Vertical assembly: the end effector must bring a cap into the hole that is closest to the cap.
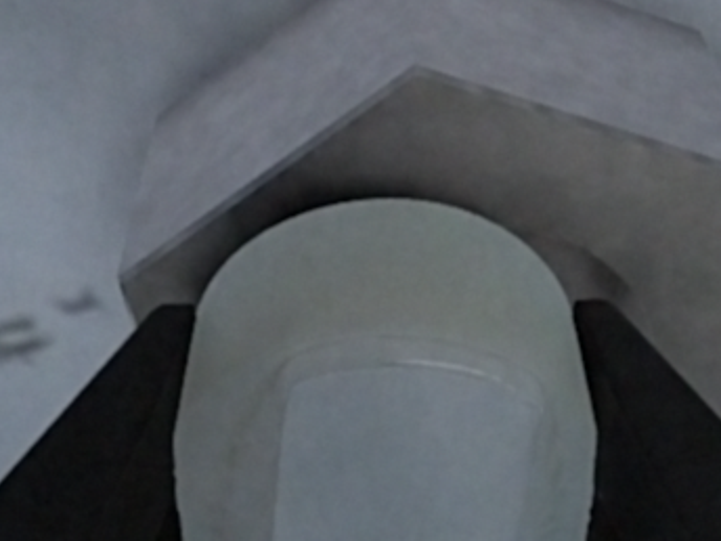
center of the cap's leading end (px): [384, 350]
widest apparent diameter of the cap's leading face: 382 px
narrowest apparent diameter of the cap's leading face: 285 px
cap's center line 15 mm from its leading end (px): [385, 504]
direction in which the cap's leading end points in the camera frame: [-0.04, -0.45, 0.89]
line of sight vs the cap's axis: 45°
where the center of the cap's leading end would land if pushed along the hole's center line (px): [382, 308]
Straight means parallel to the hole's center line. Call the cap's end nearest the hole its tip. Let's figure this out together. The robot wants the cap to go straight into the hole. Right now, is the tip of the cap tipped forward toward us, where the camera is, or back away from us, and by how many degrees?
Forward toward us, 2 degrees.
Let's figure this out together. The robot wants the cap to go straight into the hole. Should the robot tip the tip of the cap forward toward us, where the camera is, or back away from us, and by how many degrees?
Back away from us, 2 degrees.
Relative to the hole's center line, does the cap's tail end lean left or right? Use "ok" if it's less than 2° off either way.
ok
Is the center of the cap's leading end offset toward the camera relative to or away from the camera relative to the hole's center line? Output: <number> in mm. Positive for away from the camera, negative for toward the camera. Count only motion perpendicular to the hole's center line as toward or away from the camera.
-8.4
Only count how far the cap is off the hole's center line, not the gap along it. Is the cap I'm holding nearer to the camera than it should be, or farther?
It's nearer than it should be.
